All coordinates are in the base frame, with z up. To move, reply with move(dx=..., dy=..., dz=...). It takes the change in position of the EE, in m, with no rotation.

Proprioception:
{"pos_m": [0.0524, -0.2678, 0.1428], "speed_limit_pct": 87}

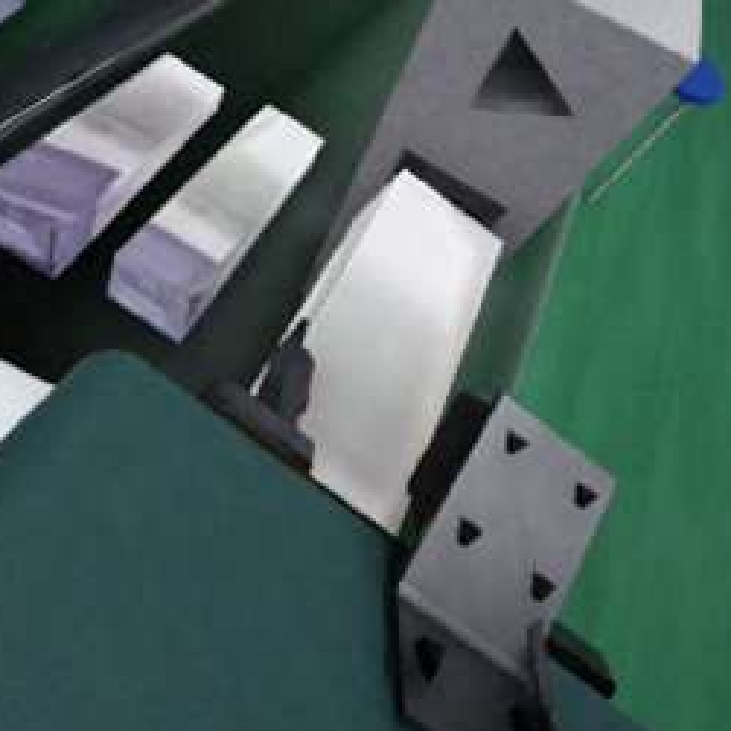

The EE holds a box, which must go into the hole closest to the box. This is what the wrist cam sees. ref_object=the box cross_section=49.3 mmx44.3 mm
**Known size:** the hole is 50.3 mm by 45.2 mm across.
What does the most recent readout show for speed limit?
87%
